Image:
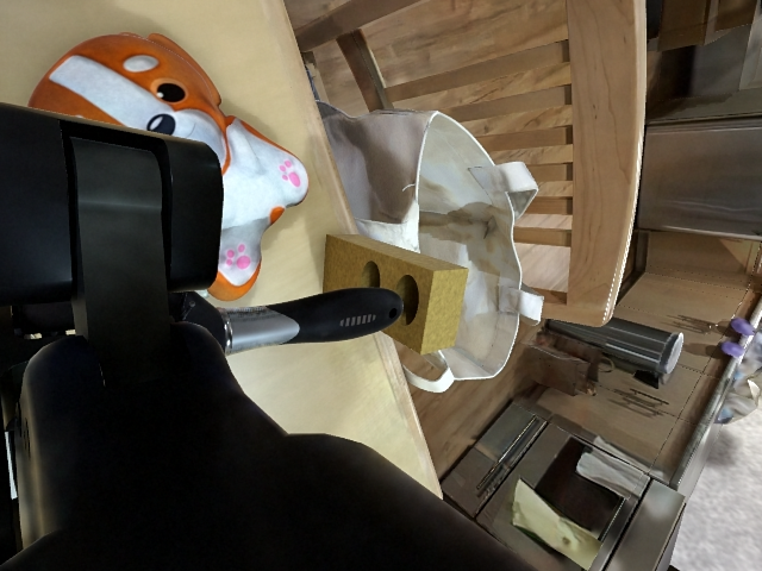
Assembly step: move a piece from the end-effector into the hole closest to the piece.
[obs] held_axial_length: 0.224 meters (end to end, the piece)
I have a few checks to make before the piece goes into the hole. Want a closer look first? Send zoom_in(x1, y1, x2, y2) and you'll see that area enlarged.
zoom_in(240, 230, 470, 460)
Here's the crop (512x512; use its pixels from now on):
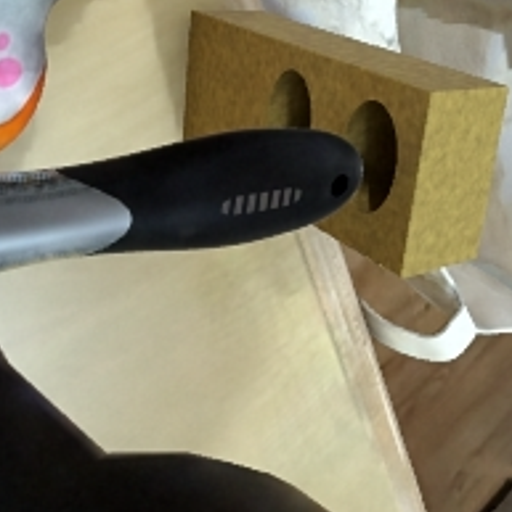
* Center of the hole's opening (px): (368, 157)
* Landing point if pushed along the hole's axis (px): (374, 168)

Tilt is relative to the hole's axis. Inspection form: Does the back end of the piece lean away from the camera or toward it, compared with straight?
The back end leans 1.6° toward the camera.

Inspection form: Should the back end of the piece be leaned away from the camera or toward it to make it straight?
The back end should be leaned 1.6° away from the camera.
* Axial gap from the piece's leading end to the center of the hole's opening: 6 mm

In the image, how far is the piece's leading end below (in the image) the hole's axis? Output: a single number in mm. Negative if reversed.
3

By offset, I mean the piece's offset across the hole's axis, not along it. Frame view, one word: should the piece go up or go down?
up
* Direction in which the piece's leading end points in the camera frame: [0.75, -0.08, 0.65]
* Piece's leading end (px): (359, 170)

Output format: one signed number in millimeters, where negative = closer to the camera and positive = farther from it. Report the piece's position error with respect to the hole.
-2
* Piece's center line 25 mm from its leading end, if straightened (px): (289, 181)
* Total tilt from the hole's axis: 1.6 degrees
